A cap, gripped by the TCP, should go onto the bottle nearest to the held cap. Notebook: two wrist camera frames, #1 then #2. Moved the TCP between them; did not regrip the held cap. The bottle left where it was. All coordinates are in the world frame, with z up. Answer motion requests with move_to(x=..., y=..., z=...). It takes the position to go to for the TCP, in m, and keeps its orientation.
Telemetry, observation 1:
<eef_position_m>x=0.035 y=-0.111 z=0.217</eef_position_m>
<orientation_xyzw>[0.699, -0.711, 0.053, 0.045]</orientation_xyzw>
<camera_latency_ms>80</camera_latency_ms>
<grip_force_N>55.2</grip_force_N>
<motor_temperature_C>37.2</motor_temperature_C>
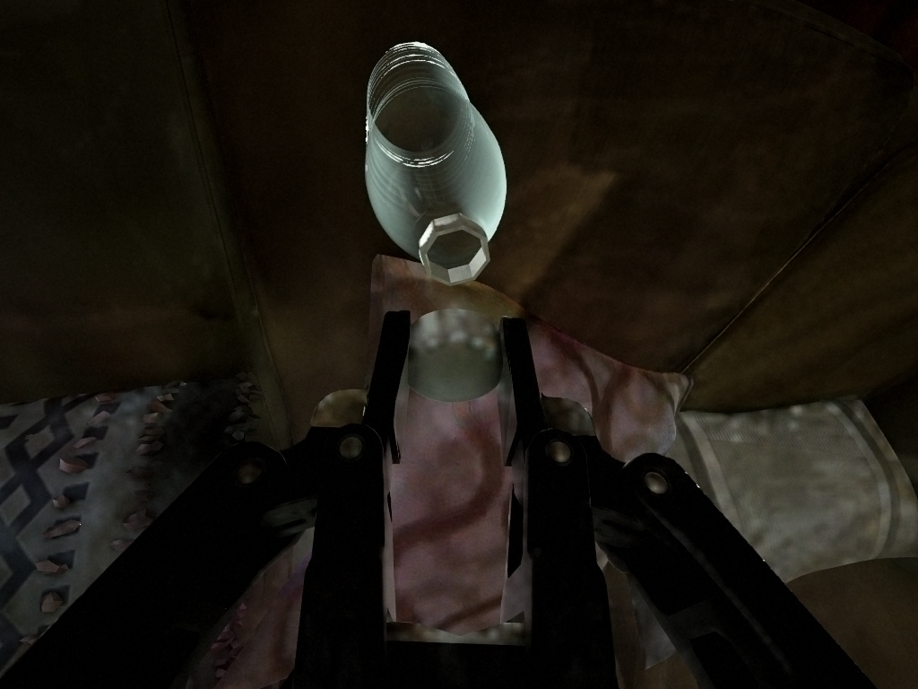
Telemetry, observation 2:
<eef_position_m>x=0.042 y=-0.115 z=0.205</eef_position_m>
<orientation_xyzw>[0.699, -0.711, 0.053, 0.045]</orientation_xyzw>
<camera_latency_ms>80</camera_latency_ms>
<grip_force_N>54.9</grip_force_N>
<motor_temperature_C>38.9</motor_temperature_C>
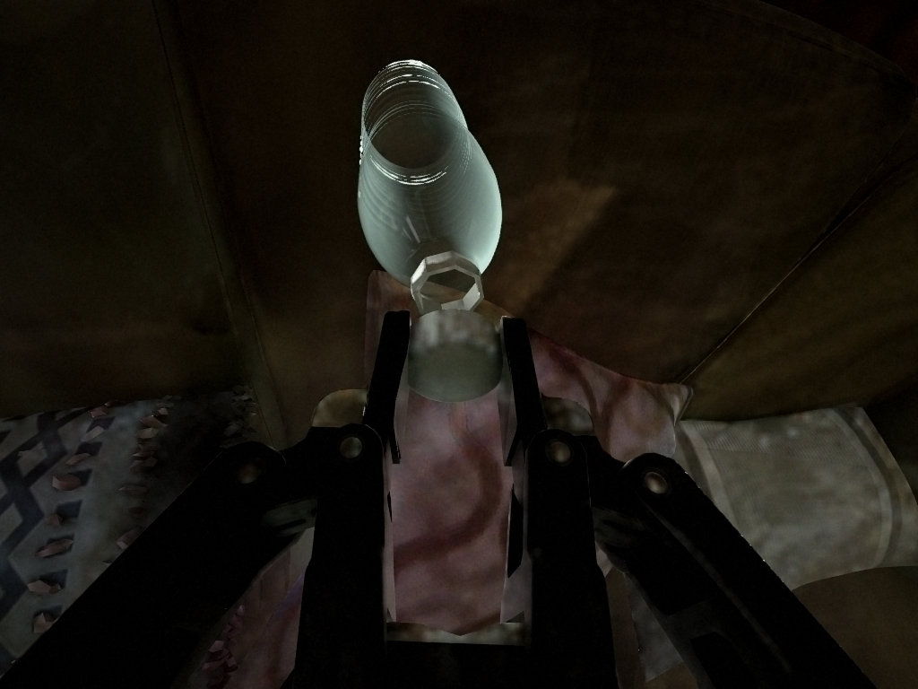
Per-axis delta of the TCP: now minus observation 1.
x=0.007 y=-0.004 z=-0.012
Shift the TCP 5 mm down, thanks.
move_to(x=0.042, y=-0.115, z=0.200)
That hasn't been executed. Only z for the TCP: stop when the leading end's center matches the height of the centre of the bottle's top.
move_to(x=0.042, y=-0.115, z=0.184)
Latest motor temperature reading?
38.9 C
